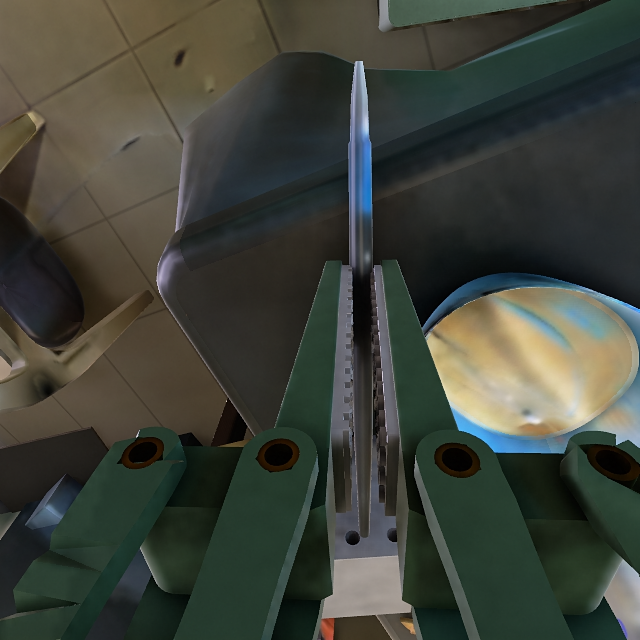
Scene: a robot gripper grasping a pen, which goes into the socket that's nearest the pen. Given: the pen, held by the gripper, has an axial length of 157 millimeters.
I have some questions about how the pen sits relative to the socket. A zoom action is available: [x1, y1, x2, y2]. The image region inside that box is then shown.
[320, 460, 420, 560]
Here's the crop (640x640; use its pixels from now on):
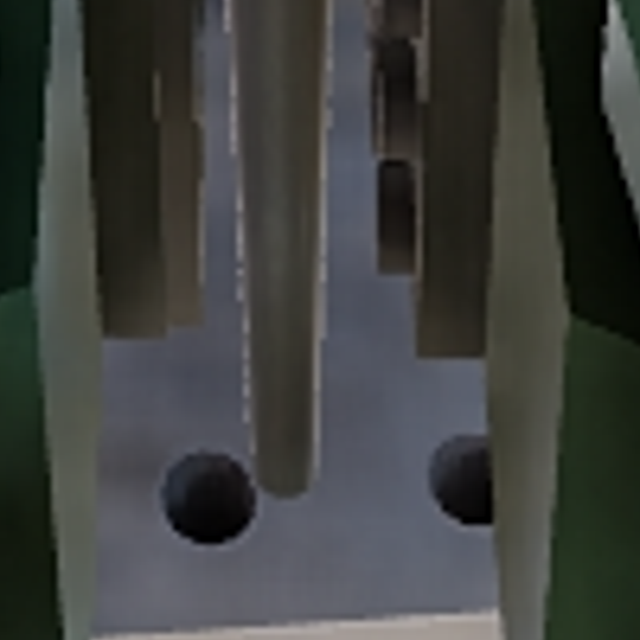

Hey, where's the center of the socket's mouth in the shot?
x=208, y=497

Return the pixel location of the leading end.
x=283, y=482

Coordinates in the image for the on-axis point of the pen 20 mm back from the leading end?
x=280, y=216

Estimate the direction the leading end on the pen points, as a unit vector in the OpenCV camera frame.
[0.05, 0.93, 0.36]

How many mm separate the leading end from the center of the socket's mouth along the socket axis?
6 mm

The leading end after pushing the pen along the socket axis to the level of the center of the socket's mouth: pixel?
x=282, y=536

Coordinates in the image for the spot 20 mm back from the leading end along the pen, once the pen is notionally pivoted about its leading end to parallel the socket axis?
x=289, y=271

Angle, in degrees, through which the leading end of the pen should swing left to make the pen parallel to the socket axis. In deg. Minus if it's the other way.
1.4

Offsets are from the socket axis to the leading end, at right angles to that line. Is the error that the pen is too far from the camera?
No

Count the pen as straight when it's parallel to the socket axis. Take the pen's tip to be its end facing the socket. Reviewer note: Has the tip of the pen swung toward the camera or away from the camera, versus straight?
The tip has swung 10.8° toward the camera.

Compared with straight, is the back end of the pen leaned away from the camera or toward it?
Away from the camera
